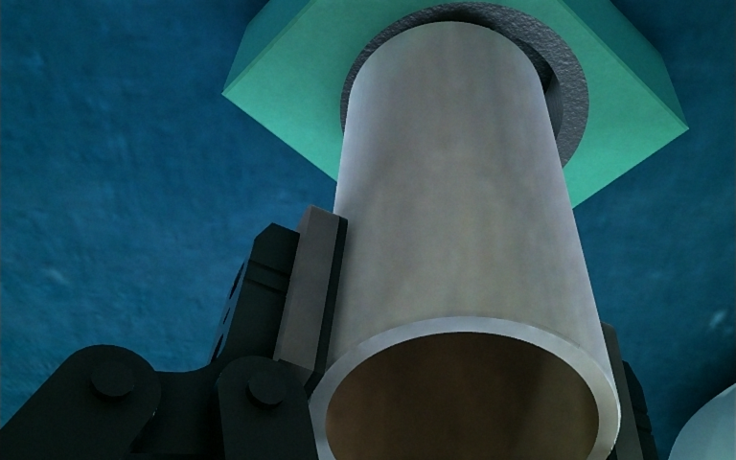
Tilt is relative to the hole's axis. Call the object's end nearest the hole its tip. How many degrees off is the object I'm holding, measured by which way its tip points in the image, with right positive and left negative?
-2°

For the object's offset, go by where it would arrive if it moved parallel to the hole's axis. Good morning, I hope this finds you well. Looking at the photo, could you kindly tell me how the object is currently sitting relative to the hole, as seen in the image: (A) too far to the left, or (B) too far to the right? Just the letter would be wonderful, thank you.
A

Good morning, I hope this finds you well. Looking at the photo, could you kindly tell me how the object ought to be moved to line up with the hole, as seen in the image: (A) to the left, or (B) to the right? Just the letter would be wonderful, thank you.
B

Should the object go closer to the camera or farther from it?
Farther

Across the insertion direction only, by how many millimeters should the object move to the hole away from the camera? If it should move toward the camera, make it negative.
+5.0 mm

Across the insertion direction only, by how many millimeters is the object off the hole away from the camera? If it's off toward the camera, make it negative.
-5.0 mm

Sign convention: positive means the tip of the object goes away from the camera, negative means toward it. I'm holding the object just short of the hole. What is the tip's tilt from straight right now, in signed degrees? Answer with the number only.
4

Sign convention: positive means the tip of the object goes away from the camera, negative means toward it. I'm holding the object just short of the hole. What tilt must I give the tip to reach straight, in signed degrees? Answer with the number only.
-4
